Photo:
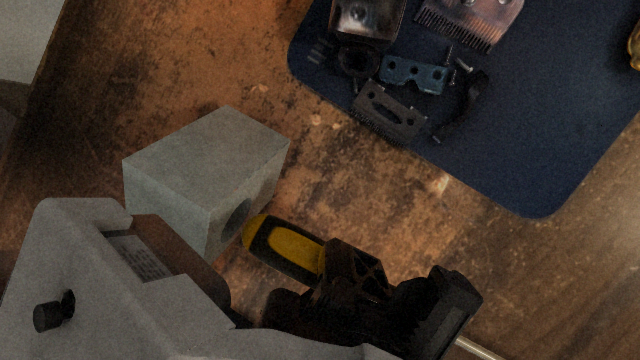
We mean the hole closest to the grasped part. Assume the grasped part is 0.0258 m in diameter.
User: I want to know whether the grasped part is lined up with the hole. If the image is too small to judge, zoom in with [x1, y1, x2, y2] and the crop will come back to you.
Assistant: [200, 170, 330, 300]
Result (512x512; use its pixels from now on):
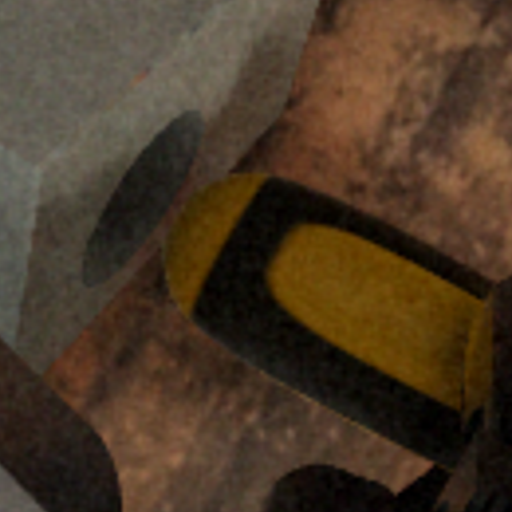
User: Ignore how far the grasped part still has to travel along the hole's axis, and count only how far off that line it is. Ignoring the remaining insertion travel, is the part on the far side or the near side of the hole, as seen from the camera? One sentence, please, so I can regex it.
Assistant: It is on the far side.
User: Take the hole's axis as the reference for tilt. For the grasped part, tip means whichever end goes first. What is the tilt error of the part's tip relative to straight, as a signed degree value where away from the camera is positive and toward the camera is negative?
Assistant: -4°
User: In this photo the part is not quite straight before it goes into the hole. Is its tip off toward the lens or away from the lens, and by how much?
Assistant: Toward the lens, 4°
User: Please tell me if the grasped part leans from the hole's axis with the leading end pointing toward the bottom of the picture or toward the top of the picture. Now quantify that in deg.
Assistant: Down, 2°
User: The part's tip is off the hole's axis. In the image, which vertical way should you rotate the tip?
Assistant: Up
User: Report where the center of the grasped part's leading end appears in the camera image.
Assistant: [175, 216]
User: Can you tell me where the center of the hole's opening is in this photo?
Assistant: [144, 197]
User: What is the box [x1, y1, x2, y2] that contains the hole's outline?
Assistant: [80, 109, 203, 287]
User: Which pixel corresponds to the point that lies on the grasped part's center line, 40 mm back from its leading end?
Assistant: [432, 355]
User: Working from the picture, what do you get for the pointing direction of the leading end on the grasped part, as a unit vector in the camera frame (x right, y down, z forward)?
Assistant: [-0.88, -0.47, 0.03]
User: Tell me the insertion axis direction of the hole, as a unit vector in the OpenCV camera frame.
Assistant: [-0.87, -0.48, 0.12]
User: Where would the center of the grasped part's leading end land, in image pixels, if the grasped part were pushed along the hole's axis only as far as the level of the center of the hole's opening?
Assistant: [161, 207]
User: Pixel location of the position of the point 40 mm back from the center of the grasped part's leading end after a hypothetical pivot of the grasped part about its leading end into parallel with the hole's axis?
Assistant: [427, 365]
